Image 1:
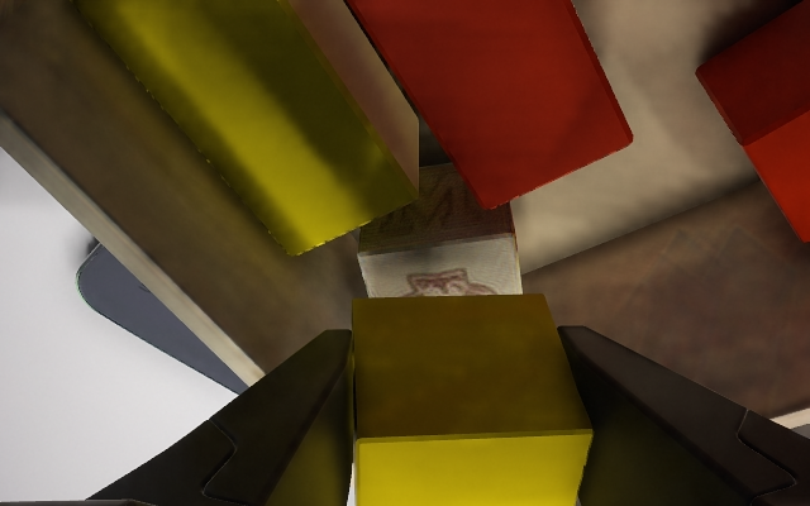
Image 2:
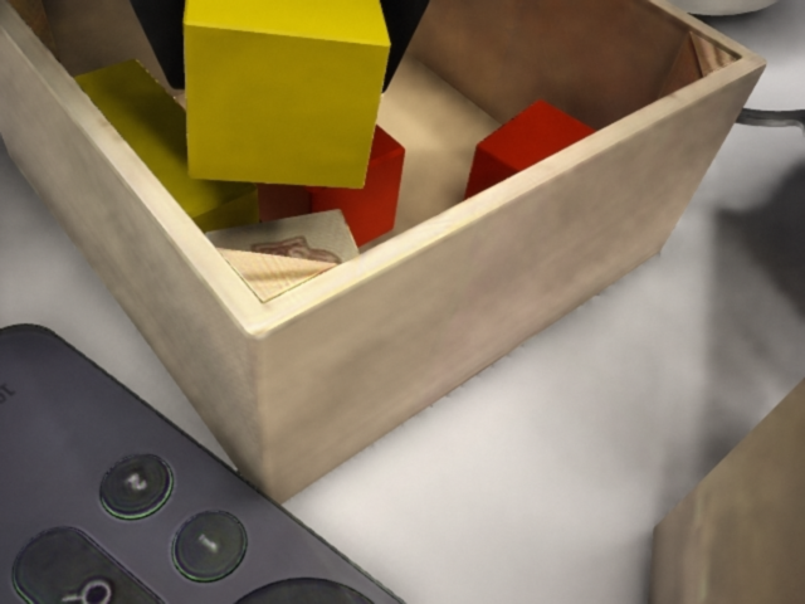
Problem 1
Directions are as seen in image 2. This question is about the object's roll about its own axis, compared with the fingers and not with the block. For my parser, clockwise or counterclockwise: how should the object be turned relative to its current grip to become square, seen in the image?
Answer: counterclockwise
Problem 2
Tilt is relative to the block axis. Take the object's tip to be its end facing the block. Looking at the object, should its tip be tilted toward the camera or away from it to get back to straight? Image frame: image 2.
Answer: away
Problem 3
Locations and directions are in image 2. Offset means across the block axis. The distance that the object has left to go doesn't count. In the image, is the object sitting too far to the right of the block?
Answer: No
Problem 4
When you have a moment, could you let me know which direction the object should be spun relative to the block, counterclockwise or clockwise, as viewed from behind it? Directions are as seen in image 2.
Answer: Counterclockwise
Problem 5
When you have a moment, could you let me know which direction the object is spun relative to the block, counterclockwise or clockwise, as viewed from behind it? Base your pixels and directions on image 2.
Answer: Clockwise
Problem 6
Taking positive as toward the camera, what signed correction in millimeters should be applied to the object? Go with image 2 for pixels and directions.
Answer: +9.9 mm
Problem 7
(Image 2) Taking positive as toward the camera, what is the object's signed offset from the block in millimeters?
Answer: -9.9 mm
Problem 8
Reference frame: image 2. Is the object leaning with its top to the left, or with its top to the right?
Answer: Top to the right
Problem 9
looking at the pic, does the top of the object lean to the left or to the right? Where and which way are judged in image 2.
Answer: right
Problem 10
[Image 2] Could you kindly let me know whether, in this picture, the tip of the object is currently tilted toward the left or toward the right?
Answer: The tip is tilted toward the left.
